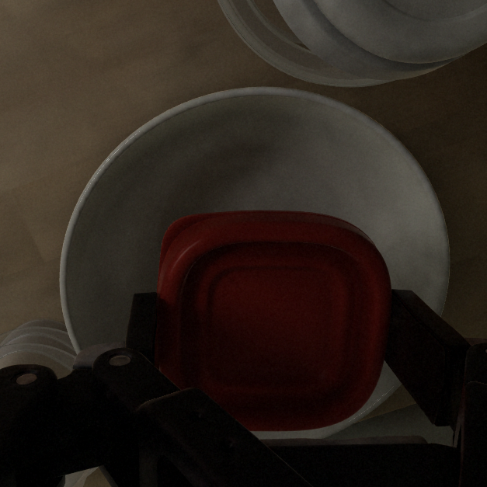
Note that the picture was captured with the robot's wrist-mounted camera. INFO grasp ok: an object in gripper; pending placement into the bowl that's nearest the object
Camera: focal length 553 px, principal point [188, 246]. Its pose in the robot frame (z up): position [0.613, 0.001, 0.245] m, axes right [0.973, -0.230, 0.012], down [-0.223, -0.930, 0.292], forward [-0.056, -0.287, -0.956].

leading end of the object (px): [264, 314]
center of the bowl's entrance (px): [255, 291]
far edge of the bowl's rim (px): [307, 442]
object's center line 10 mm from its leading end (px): [270, 329]
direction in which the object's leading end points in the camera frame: [-0.03, -0.31, 0.95]
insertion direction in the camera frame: [-0.01, -0.29, 0.96]
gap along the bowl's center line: 37 mm
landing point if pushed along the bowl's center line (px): [250, 273]
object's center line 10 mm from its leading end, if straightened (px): [269, 329]
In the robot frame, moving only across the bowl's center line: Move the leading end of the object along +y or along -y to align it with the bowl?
-y
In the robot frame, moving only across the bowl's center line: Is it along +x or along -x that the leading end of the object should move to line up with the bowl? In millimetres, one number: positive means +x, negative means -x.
0
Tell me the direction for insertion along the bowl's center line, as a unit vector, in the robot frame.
[0.00, 0.00, -1.00]
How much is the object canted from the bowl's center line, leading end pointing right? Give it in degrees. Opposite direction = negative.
-1
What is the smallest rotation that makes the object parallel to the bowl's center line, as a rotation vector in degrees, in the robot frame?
[-1, -1, 0]
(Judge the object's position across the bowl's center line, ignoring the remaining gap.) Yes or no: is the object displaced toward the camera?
Yes
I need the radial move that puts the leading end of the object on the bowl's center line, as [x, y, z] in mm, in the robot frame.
[0.4, -7.2, 0.0]
